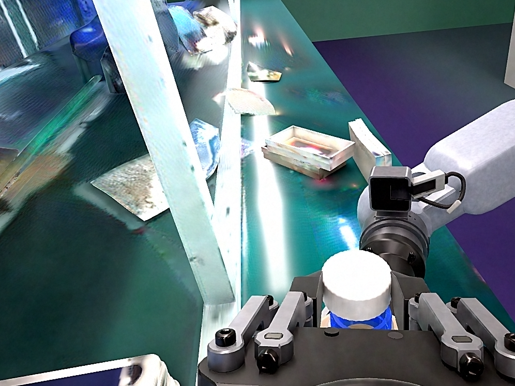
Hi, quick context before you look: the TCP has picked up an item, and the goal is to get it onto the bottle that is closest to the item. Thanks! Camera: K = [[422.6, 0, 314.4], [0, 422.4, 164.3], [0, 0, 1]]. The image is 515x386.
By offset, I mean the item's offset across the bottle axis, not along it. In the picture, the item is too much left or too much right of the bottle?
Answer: Too much left
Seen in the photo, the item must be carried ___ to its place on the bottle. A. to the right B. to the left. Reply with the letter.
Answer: A
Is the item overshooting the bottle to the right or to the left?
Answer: left
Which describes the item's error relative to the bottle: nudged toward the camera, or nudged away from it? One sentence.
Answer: It's nudged away from the camera.
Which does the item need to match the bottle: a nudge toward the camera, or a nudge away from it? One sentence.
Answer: It needs a nudge toward the camera.
